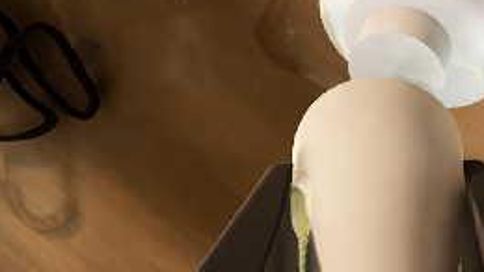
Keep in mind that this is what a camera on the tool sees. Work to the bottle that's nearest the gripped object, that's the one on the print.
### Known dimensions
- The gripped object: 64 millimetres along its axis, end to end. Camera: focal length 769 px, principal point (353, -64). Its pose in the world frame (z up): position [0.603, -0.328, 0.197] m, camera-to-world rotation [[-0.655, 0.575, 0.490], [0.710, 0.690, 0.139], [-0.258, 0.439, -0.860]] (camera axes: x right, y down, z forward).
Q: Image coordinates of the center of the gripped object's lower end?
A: (378, 146)
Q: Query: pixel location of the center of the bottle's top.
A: (395, 73)
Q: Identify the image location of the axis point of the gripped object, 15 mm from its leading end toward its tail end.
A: (377, 216)
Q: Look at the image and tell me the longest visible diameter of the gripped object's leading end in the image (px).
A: 166
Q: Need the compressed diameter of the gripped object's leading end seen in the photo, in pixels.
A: 137
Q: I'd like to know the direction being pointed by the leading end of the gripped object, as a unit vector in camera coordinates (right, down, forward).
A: [0.03, -0.34, 0.94]
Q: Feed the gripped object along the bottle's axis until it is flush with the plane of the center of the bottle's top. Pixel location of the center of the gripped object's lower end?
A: (398, 86)
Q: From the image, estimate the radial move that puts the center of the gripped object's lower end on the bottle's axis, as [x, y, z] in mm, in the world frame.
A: [-1.6, -2.2, 0.0]
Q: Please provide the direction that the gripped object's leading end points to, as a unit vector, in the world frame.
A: [0.25, -0.08, -0.97]
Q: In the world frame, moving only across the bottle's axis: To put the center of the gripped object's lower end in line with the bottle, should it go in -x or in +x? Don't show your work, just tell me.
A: -x
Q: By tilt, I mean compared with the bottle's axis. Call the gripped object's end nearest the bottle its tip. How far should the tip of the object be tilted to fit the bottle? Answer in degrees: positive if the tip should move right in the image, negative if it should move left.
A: +11°
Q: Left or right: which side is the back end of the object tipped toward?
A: Right
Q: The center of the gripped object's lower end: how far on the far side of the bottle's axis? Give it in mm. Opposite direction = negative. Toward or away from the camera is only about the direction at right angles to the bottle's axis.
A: 2.4
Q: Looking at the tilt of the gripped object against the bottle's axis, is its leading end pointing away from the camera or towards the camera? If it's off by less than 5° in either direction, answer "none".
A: away
